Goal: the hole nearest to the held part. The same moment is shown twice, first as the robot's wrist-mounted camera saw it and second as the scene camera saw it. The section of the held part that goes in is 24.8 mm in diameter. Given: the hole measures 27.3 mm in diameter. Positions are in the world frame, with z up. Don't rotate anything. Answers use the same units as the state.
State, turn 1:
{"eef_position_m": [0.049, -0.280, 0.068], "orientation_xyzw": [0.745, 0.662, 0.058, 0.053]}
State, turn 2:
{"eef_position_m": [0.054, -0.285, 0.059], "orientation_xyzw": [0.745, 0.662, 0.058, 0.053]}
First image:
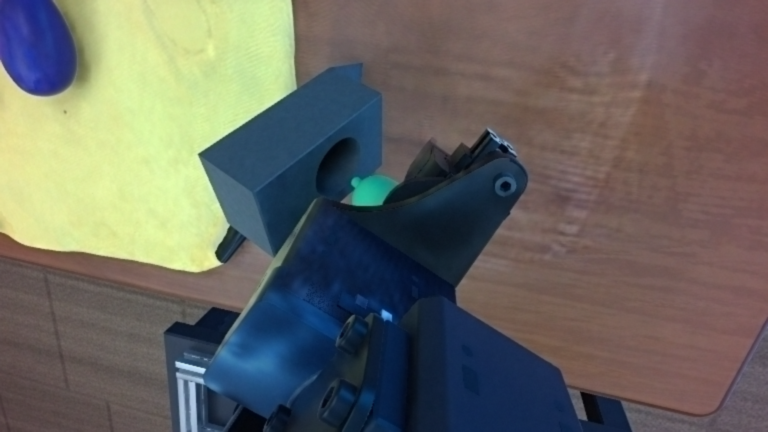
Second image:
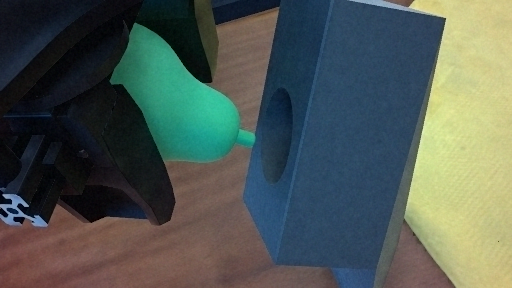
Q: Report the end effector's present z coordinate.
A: 0.059
